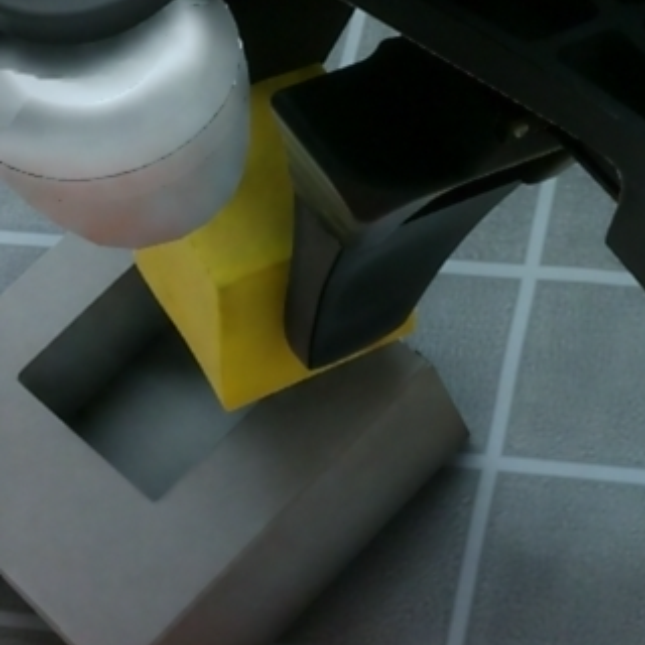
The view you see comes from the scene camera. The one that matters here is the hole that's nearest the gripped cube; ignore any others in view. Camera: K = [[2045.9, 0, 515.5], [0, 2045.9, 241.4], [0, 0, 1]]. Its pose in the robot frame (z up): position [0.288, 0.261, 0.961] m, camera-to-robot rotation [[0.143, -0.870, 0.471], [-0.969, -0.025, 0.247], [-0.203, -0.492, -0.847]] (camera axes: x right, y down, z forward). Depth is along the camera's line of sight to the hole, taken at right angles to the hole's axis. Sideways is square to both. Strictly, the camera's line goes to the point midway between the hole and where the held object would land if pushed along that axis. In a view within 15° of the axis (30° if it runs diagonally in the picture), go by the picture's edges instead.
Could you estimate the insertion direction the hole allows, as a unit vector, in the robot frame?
[0.00, 0.00, -1.00]

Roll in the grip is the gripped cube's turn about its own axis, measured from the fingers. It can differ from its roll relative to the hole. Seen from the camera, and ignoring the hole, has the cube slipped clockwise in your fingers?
Yes

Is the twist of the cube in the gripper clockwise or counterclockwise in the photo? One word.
clockwise

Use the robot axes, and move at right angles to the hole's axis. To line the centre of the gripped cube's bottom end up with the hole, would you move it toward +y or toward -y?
+y

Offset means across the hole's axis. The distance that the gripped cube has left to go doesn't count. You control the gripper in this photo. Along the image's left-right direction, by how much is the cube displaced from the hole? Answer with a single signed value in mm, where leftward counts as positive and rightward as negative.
-21 mm

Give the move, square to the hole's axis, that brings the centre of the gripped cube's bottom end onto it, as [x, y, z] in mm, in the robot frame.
[-6.2, 23.0, 0.0]

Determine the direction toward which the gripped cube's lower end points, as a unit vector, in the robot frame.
[-0.12, 0.27, -0.96]

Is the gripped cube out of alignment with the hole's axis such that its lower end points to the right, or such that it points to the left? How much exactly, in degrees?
left, 16.2 degrees

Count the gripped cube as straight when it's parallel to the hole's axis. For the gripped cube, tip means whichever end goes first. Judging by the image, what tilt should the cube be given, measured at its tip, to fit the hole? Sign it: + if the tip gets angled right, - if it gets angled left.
16.2°

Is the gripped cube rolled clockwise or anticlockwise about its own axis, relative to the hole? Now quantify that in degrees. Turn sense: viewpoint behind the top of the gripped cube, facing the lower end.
clockwise, 15.3 degrees

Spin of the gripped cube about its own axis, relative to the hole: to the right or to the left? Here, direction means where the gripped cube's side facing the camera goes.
left

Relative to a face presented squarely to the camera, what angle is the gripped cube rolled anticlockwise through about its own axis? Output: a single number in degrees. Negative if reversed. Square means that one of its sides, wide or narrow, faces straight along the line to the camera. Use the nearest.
25.1
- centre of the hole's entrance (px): [165, 358]
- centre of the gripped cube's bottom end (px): [274, 296]
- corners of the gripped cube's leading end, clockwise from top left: [134, 261], [322, 185], [415, 332], [222, 417]
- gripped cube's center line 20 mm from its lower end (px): [272, 227]
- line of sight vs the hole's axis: 34.2 degrees
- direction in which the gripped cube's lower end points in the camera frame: [-0.08, 0.57, 0.82]
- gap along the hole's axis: 13 mm
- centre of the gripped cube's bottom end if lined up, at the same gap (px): [138, 324]
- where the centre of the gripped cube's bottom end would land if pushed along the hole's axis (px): [297, 332]
